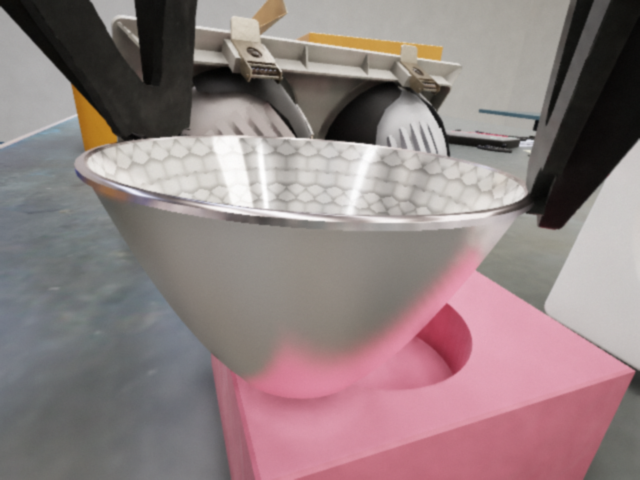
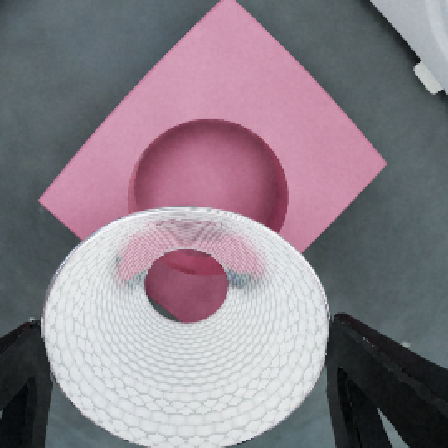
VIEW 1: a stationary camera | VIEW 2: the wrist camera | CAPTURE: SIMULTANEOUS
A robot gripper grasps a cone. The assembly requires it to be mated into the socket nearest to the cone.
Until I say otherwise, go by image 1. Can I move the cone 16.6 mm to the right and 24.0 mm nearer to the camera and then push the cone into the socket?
Not yet. That move goes the wrong way. Swing the cone's back end 2 deg nearer to the camera, pivoting on its leading end. Move the cone 16.6 mm to the right and 24.0 mm further from the camera. Then slide it straight in.
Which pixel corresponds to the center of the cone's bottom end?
(299, 347)
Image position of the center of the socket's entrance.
(370, 317)
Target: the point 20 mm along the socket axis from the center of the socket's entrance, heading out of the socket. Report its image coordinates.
(380, 252)
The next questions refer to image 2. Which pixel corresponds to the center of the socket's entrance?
(208, 201)
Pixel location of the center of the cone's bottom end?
(186, 286)
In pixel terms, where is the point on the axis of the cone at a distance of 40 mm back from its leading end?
(185, 351)
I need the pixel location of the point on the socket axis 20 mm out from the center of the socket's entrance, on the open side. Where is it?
(213, 217)
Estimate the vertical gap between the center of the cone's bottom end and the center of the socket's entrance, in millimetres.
5.8 mm
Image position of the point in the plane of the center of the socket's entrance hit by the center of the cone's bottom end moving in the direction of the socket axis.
(186, 279)
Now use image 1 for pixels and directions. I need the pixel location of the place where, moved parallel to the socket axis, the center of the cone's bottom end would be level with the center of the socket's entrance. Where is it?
(298, 368)
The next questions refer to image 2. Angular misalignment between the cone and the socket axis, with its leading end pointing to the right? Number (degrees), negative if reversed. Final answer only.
0
